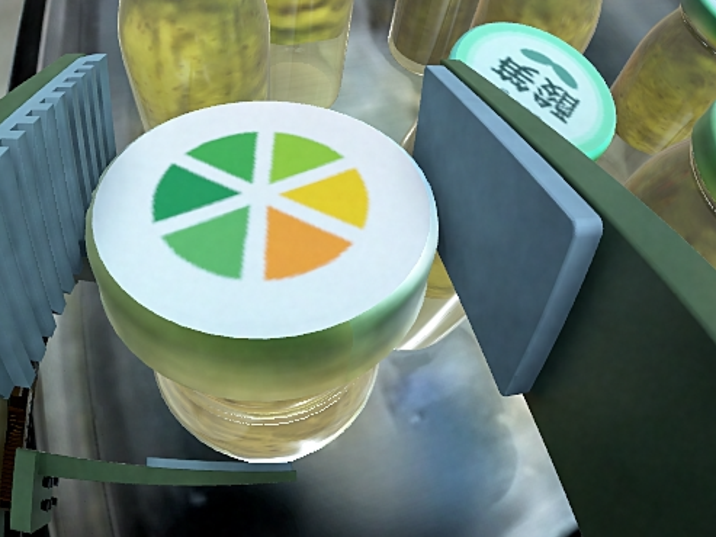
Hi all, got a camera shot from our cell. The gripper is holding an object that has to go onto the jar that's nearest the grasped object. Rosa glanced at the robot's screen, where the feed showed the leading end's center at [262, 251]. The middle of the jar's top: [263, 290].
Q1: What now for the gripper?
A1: Tilt the object's tail end 16 degrees to the near side, pivoting on its leading end. Then slide it straight on.
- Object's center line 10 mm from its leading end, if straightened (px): [261, 222]
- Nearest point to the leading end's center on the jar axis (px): [262, 256]
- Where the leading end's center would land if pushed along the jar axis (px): [263, 286]
